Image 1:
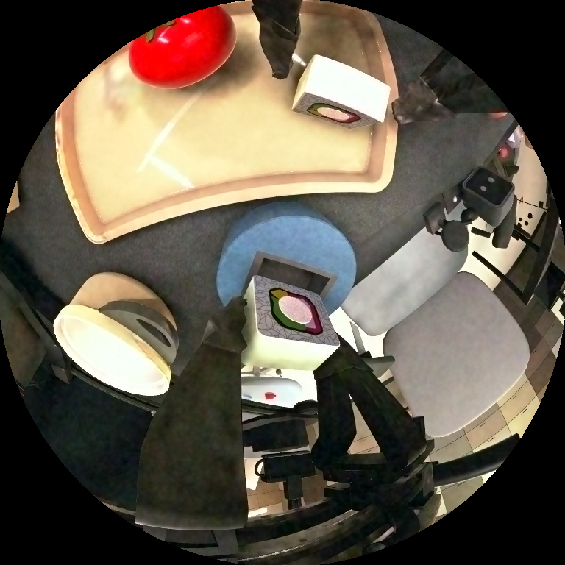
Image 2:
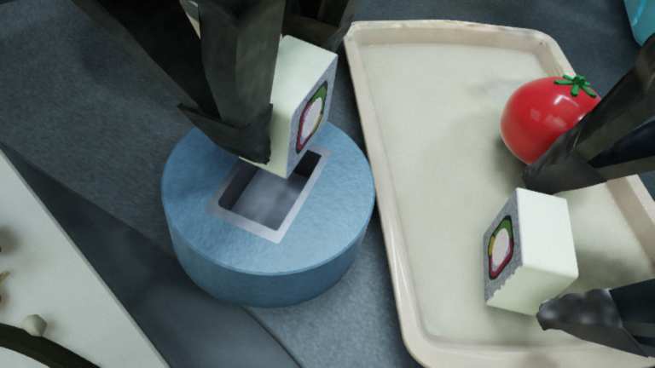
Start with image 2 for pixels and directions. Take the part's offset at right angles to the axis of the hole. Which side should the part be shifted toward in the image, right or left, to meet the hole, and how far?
Left, 4 mm
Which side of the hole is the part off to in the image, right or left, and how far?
Right, 4 mm
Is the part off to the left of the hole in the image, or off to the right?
It's off to the right.
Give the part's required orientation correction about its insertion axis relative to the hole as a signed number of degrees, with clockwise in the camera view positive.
-2°
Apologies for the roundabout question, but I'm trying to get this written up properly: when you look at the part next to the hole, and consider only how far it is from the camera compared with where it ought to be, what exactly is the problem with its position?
It's too far from the camera
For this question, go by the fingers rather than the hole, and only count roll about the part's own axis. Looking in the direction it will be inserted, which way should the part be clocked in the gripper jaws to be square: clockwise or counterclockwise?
Clockwise
